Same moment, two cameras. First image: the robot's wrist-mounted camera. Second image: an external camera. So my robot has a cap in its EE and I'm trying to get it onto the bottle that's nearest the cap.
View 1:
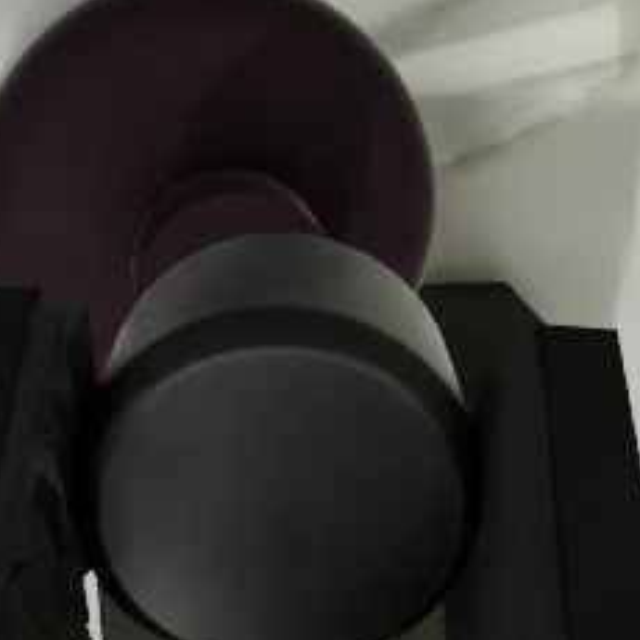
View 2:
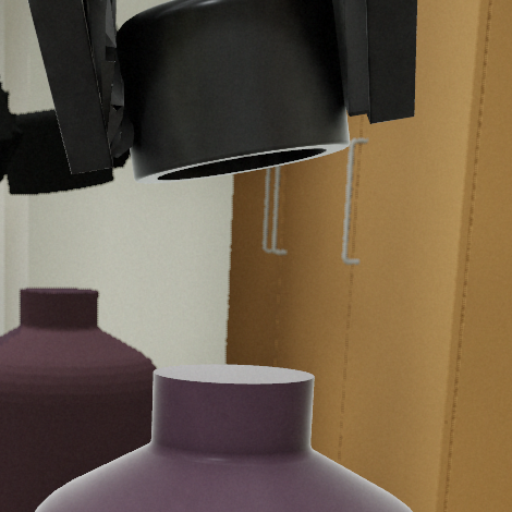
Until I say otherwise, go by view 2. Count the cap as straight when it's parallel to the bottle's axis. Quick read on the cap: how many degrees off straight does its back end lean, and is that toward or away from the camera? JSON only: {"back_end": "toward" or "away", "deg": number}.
{"back_end": "away", "deg": 2}
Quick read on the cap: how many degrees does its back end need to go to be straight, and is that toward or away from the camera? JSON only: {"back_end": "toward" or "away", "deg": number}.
{"back_end": "toward", "deg": 2}
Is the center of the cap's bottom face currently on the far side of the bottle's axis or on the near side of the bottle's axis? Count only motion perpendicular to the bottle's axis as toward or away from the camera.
Far side
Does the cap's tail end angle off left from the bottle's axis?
Yes
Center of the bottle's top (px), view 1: (240, 294)
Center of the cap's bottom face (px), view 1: (281, 398)
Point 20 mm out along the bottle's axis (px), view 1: (263, 360)
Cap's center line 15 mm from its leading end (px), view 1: (279, 469)
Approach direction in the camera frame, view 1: [-0.20, -0.49, 0.85]
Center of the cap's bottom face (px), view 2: (241, 164)
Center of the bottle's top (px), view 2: (233, 373)
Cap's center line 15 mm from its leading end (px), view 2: (228, 66)
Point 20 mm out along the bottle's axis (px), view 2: (238, 247)
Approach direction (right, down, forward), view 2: [-0.02, 0.97, 0.24]
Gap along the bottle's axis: 32.7 mm
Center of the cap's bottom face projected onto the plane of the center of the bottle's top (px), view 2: (232, 372)
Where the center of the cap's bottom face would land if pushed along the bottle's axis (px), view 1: (239, 282)
